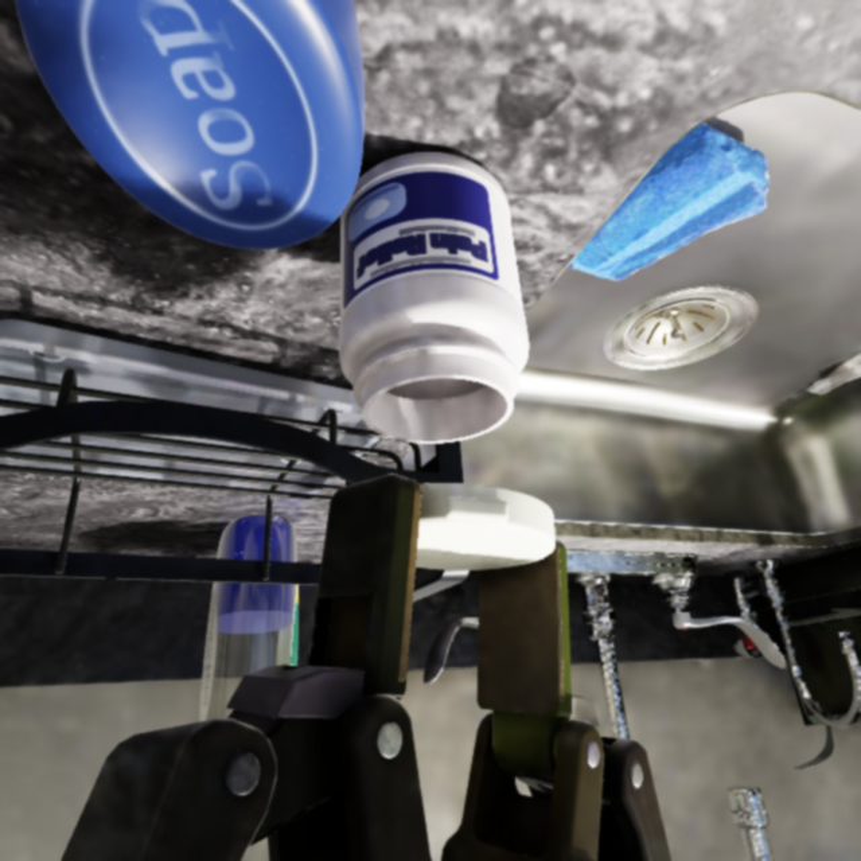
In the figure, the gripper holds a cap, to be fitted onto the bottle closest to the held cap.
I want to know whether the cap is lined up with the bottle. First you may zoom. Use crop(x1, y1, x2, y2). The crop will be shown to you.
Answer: crop(280, 340, 580, 640)
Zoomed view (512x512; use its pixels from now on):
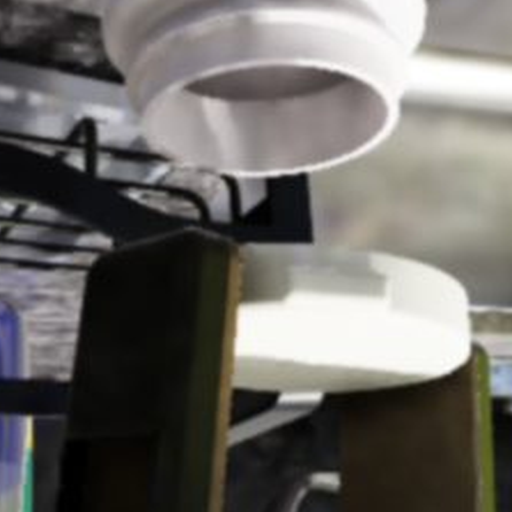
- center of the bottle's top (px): (269, 124)
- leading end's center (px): (296, 298)
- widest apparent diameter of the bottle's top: 259 px
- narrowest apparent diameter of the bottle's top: 115 px
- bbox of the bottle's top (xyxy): [140, 59, 399, 176]
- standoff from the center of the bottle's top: 27.5 mm
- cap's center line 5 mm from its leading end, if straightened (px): (299, 336)
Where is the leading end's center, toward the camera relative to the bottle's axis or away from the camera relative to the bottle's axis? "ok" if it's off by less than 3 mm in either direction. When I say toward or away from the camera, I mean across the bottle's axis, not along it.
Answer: toward
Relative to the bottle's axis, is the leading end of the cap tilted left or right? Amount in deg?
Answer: right, 5°
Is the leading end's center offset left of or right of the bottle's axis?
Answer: right
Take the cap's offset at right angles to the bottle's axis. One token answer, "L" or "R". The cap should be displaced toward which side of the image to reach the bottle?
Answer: L
